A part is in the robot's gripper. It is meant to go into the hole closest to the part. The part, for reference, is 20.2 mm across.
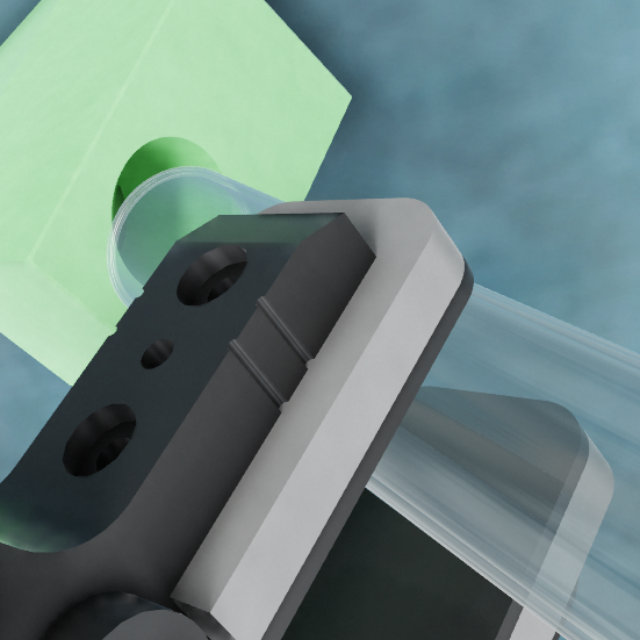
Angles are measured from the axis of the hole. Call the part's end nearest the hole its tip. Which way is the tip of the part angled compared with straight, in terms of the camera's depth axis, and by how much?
Away from the camera, 14°

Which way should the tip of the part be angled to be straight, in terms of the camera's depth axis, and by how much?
Toward the camera, 14°

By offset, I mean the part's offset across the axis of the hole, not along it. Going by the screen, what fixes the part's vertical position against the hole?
Bring it higher

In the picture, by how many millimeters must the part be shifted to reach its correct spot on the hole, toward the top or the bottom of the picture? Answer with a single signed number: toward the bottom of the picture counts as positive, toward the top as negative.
-3.7 mm

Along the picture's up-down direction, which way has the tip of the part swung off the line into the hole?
Upward

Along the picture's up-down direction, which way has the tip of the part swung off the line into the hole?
Upward

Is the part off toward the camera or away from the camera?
toward the camera
